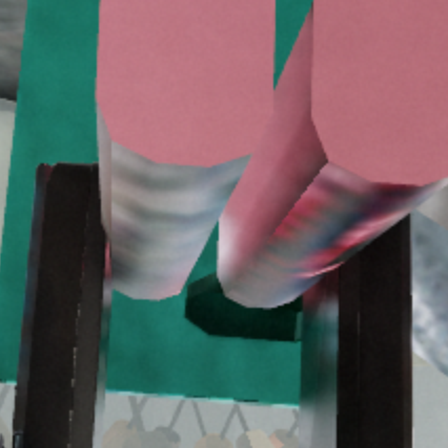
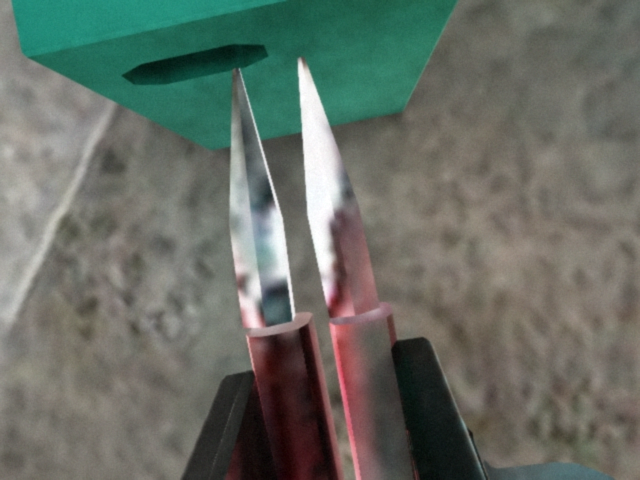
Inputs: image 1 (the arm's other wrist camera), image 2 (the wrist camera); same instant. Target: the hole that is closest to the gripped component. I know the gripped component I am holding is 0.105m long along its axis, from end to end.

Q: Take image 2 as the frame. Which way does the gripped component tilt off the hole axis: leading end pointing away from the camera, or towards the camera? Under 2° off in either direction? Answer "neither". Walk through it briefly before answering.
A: If it were straight, the gripped component would be seen about 71° from end-on
It's seen about 72° from end-on
Its rear end leans 72 - 71 = 1° away from the camera, so its leading end points towards the camera
Answer: neither
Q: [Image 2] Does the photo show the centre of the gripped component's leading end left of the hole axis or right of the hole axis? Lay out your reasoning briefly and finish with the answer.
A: Leading end at (267, 62), hole at (196, 65)
Gap along the axis ≈ 0.7 mm
Pushed straight in, it lands at (267, 58)
Its miss has a component of 70.8 px right
Scale that way ≈ 6.46 px/mm
Offset = 70.8 / 6.46 = 11.0 mm
Answer: Right
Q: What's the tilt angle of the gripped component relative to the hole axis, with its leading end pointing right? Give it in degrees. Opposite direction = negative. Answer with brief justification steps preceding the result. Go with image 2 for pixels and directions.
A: Leading end at (267, 62)
50 mm back along its center line: (323, 369)
If it were straight, that would be at (325, 370)
The difference has a component of 1.6 px left
At about 6.16 px/mm, that's 1.6 / 6.16 = 0.3 mm
Its rear end leans asin(0.3 / 50) = 0° that way
Answer: 0
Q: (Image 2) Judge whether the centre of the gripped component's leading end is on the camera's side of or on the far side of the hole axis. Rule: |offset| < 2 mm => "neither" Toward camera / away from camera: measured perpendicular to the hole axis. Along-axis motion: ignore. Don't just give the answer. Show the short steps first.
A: Leading end at (267, 62), hole at (196, 65)
Gap along the axis ≈ 0.7 mm
Pushed straight in, it lands at (267, 58)
Its miss has a component of 2.7 px away from the camera
Scale that way ≈ 2.34 px/mm
Offset = 2.7 / 2.34 = 1.2 mm
Answer: neither
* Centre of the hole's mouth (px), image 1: (256, 306)
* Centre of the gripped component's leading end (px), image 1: (190, 280)
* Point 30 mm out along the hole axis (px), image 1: (285, 284)
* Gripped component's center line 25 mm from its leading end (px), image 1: (203, 255)
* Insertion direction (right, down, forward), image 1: [-0.09, 0.11, 0.99]
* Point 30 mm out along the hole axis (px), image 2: (233, 257)
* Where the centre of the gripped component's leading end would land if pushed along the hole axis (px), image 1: (190, 281)
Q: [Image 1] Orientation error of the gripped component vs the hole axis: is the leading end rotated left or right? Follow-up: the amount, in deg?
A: 0°
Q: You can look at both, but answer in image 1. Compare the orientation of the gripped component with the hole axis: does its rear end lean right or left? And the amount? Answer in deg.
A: 0°
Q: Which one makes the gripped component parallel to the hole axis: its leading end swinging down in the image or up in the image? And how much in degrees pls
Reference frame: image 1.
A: Up, 1°
